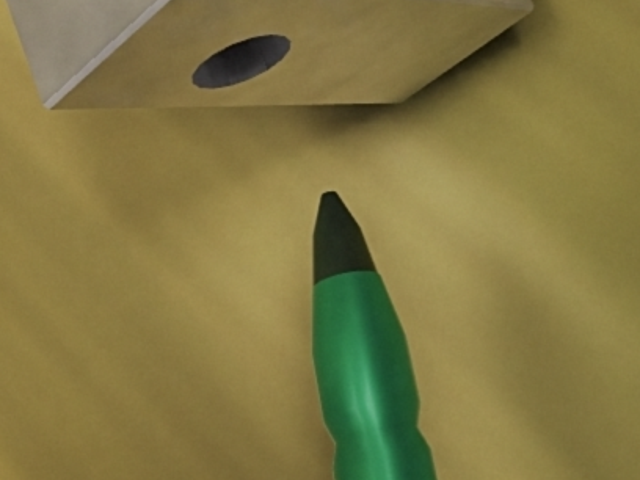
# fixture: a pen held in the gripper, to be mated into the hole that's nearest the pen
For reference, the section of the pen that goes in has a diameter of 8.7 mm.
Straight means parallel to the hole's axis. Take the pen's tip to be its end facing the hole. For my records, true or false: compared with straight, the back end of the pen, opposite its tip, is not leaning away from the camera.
True
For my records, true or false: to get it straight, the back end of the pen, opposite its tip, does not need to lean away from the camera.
False
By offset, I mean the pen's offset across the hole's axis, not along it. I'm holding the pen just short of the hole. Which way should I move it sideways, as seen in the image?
Left.
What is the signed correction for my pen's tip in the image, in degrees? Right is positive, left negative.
-11°
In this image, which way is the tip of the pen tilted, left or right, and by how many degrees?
Right, 11 degrees
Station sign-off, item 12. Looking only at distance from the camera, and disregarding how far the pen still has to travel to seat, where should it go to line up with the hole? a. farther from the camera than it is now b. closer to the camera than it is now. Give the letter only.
b
